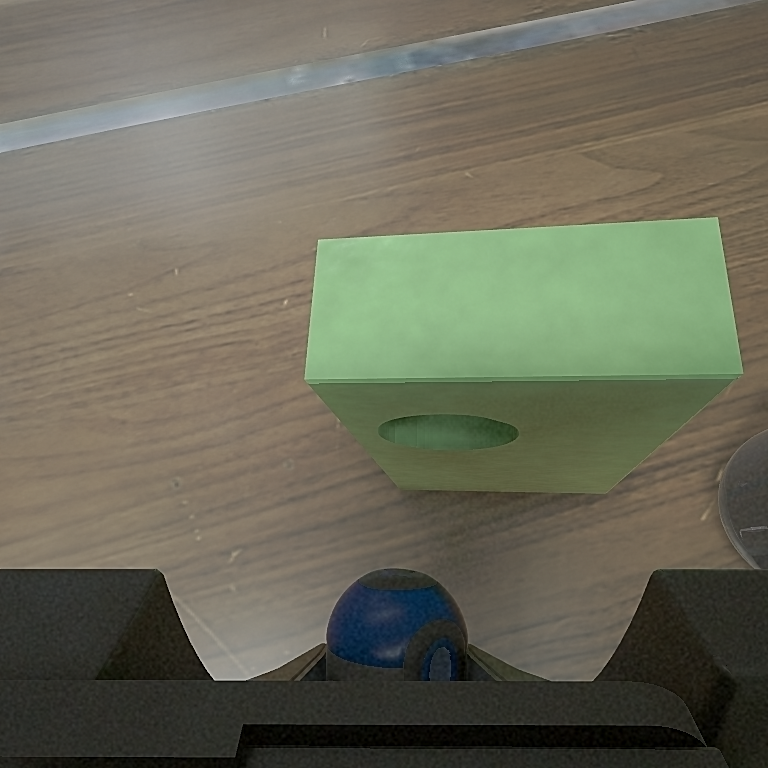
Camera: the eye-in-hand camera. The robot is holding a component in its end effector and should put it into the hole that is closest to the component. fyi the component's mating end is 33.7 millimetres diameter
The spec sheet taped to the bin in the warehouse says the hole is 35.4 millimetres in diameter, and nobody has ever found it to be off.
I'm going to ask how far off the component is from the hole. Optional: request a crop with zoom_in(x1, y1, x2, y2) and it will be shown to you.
zoom_in(240, 290, 660, 710)
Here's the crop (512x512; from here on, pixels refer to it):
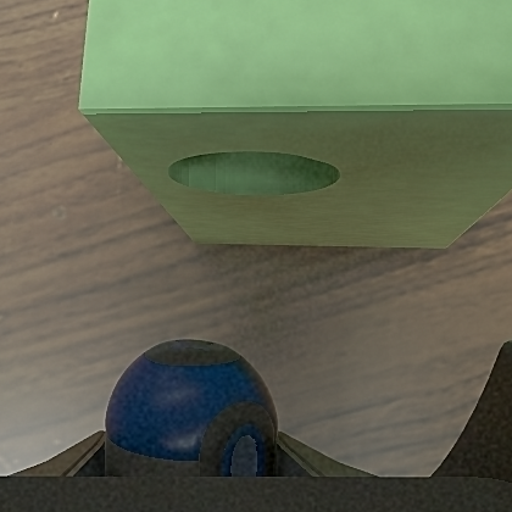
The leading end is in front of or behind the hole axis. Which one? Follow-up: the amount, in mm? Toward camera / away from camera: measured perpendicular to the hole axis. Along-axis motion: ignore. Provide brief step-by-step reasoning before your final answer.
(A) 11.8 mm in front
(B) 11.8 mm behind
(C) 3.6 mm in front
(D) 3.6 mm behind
Leading end at (193, 343), hole at (252, 175)
Gap along the axis ≈ 33.7 mm
Pushed straight in, it lands at (199, 178)
Its miss has a component of 4.3 px away from the viewer
Scale that way ≈ 1.18 px/mm
Offset = 4.3 / 1.18 = 3.6 mm
Answer: D
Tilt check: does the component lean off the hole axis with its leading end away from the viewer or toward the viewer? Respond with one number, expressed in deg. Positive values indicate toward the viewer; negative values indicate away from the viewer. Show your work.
If it were straight, the component would be seen about 89° from end-on
It's seen about 103° from end-on
Its rear end leans 103 - 89 = 14° away from the viewer, so its leading end points toward the viewer
Answer: 14
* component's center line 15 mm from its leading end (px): (191, 422)
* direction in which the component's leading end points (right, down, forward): [0.03, -1.00, 0.09]
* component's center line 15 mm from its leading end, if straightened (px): (190, 426)
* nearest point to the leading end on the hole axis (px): (250, 346)
